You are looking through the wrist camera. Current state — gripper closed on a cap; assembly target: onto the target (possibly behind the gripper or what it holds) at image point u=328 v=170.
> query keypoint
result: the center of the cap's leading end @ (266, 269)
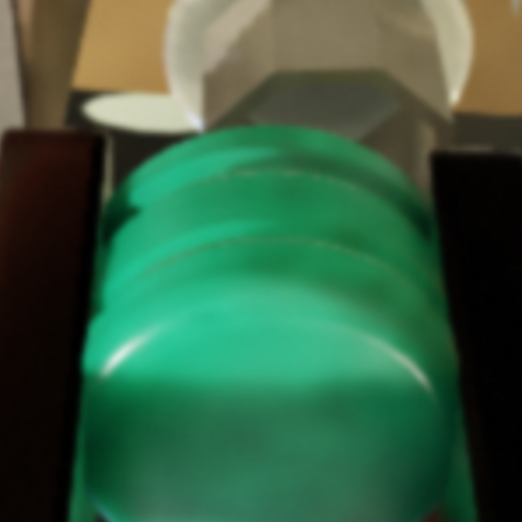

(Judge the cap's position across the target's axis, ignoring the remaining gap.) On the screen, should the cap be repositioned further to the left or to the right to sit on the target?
It should be repositioned further to the right.
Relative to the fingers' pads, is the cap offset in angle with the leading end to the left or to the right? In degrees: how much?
0 degrees
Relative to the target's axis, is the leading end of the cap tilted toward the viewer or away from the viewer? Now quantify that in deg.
3 degrees away
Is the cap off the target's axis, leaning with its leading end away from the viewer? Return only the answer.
Yes
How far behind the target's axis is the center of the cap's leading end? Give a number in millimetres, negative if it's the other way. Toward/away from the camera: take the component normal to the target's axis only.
0.1
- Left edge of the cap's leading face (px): (85, 279)
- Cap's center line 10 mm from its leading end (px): (267, 372)
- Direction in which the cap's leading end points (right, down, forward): [-0.04, -0.46, 0.89]
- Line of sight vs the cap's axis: 41 degrees
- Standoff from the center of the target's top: 10.2 mm
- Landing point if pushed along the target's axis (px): (264, 174)
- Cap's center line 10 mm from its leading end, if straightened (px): (269, 379)
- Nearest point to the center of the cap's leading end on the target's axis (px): (335, 264)
